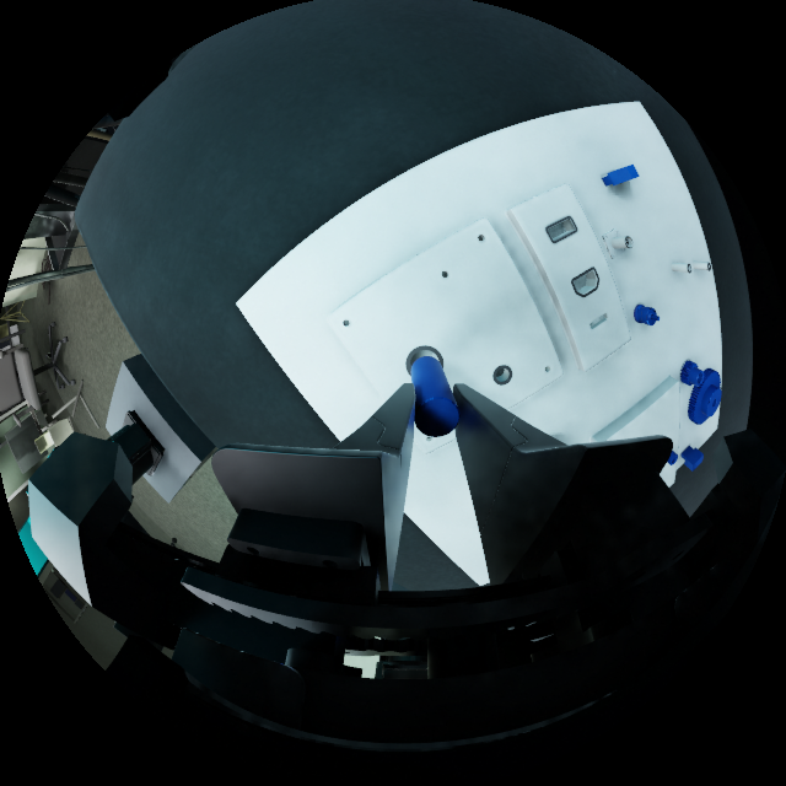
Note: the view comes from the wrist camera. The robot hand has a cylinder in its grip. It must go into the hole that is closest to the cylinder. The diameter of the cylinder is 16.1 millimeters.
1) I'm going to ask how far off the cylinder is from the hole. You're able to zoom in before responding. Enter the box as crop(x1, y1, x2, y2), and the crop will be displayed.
crop(360, 310, 490, 440)
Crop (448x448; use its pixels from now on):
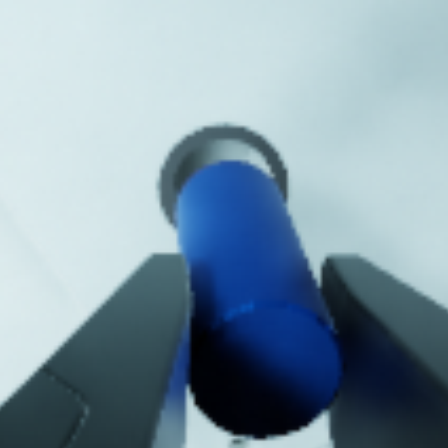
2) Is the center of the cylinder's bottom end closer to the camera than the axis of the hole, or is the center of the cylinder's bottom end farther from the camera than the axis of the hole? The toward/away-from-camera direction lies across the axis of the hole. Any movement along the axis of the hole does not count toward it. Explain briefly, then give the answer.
Leading end at (230, 211), hole at (223, 188)
Gap along the axis ≈ 21.0 mm
Pushed straight in, it lands at (221, 173)
Its miss has a component of 15.1 px closer to the camera
Scale that way ≈ 5.66 px/mm
Offset = 15.1 / 5.66 = 2.7 mm
Answer: Closer
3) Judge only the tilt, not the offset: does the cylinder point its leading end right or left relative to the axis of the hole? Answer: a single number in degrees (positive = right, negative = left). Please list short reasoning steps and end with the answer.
Leading end at (230, 211)
30 mm back along its center line: (249, 296)
If it were straight, that would be at (247, 289)
The difference has a component of 1.0 px right
At about 8.4 px/mm, that's 1.0 / 8.4 = 0.1 mm
Its rear end leans asin(0.1 / 30) = 0° that way
Answer: 0
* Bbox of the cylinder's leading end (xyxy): [175, 159, 283, 261]
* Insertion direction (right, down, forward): [0.05, -0.38, 0.92]
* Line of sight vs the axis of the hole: 17°
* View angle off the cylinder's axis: 20°
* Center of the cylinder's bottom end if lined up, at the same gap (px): (232, 228)
